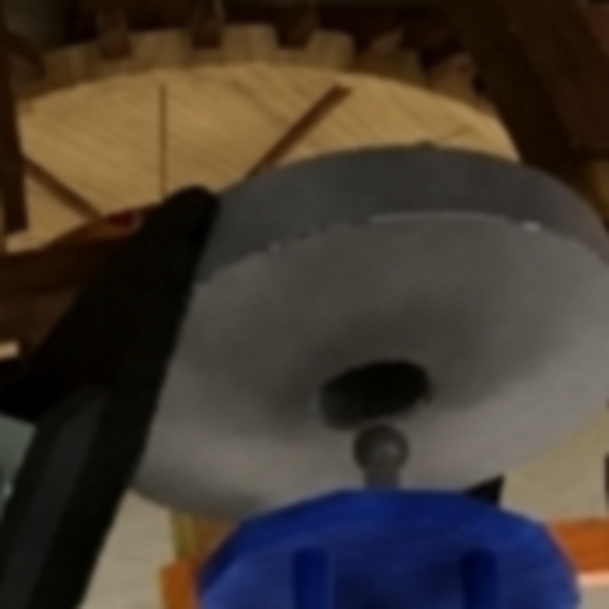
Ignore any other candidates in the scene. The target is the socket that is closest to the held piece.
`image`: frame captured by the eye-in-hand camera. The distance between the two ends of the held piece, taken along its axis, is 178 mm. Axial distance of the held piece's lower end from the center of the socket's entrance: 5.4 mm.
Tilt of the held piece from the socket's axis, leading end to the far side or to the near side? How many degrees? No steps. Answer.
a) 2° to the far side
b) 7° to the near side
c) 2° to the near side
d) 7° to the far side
d
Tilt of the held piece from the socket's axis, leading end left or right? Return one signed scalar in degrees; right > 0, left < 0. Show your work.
Leading end at (379,428)
20 mm back along its center line: (384,543)
If it were straight, that would be at (413,547)
The difference has a component of 26.5 px left
At about 7.38 px/mm, that's 26.5 / 7.38 = 3.6 mm
Its tail end leans asin(3.6 / 20) = 10° that way, so its leading end points right
Answer: 10
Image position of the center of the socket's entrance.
(374,397)
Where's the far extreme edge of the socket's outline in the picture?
(383,425)
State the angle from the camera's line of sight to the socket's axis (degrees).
58
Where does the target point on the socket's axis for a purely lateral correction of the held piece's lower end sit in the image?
(383,426)
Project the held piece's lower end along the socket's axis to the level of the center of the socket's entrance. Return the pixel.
(371,398)
